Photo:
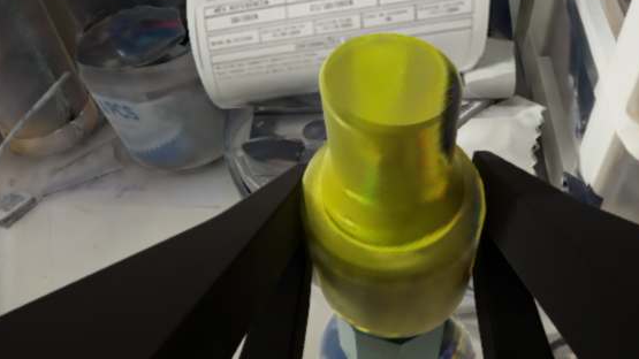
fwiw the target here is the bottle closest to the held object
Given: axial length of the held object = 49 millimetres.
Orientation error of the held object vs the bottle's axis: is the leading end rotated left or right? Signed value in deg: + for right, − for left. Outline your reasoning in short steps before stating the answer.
Leading end at (391,262)
30 mm back along its center line: (390,169)
If it were straight, that would be at (391,149)
The difference has a component of 0.7 px left
At about 6.93 px/mm, that's 0.7 / 6.93 = 0.1 mm
Its rear end leans asin(0.1 / 30) = 0° that way
Final answer: 0

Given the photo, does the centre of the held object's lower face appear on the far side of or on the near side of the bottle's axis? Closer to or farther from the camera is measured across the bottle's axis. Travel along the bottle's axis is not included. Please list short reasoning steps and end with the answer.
Leading end at (391,262), bottle at (392,289)
Gap along the axis ≈ 13.5 mm
Pushed straight on, it lands at (391,299)
Its miss has a component of 9.9 px to the near side
Scale that way ≈ 4.42 px/mm
Offset = 9.9 / 4.42 = 2.2 mm
Final answer: near side

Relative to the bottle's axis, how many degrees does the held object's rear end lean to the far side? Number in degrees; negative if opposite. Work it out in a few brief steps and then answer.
If it were straight, the held object would be seen about 33° from end-on
It's seen about 26° from end-on
Its rear end leans 33 - 26 = 7° to the near side, so its leading end points to the far side
Final answer: -7
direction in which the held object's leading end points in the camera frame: [0.07, 0.59, 0.80]
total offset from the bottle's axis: 2.2 mm
